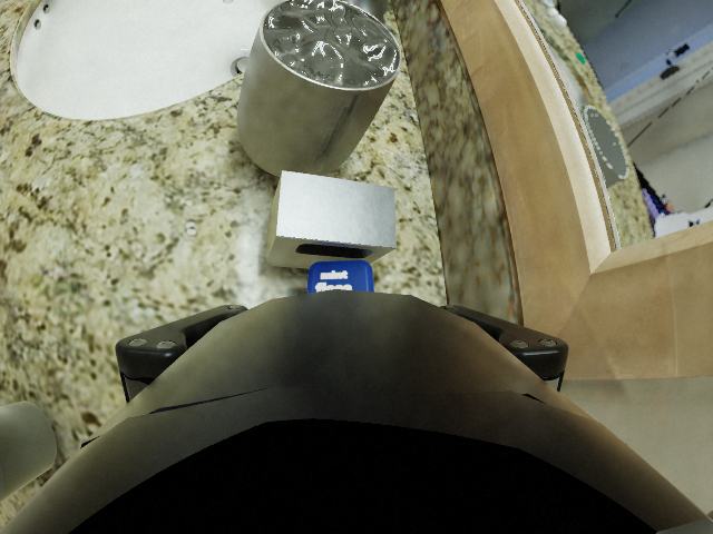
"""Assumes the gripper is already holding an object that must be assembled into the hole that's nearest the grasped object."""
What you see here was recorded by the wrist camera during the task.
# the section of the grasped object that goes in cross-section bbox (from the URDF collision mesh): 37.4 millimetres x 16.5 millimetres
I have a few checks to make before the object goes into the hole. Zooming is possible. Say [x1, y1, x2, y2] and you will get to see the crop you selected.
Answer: [280, 190, 420, 330]
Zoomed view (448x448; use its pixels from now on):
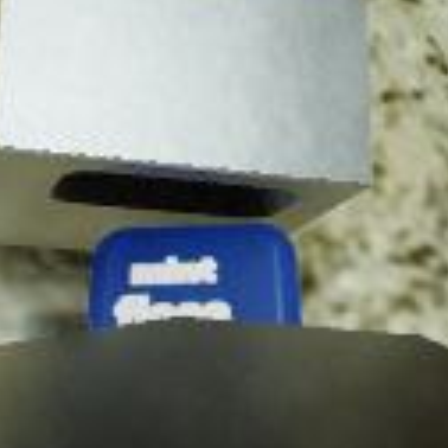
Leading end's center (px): (196, 237)
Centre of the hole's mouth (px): (174, 196)
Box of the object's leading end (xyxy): [109, 216, 282, 256]
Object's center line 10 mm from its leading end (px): (195, 287)
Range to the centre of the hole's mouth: 19.1 cm
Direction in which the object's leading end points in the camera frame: [0.00, -0.89, 0.45]
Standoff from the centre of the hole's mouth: 0.006 m
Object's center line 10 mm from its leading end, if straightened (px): (195, 291)
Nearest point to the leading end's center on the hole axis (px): (173, 227)
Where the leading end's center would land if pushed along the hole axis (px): (196, 206)
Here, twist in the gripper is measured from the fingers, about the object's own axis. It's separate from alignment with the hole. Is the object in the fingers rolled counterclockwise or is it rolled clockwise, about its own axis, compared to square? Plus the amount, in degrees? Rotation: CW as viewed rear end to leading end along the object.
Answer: 6.6 degrees counterclockwise
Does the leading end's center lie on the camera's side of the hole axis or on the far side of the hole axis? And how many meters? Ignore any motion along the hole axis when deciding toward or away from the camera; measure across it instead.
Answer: Can't tell exactly from this view: probably between 0.004 m to the far side and 0.015 m to the far side. A closer look or another angle would help.
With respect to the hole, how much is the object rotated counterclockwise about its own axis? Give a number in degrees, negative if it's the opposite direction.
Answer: 23.3
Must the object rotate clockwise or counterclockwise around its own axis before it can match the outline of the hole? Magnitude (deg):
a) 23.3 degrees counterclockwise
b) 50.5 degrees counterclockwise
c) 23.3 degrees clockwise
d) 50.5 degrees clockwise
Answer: c
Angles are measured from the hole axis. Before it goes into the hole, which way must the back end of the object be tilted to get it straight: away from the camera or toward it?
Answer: The back end must be tilted 14.2° away from the camera.
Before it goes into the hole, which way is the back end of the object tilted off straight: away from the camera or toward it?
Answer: The back end is tilted 14.2° toward the camera.
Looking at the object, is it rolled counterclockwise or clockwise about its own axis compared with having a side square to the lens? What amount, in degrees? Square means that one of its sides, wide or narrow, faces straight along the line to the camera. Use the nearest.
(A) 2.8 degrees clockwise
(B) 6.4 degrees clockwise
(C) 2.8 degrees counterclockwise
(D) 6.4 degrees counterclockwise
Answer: D
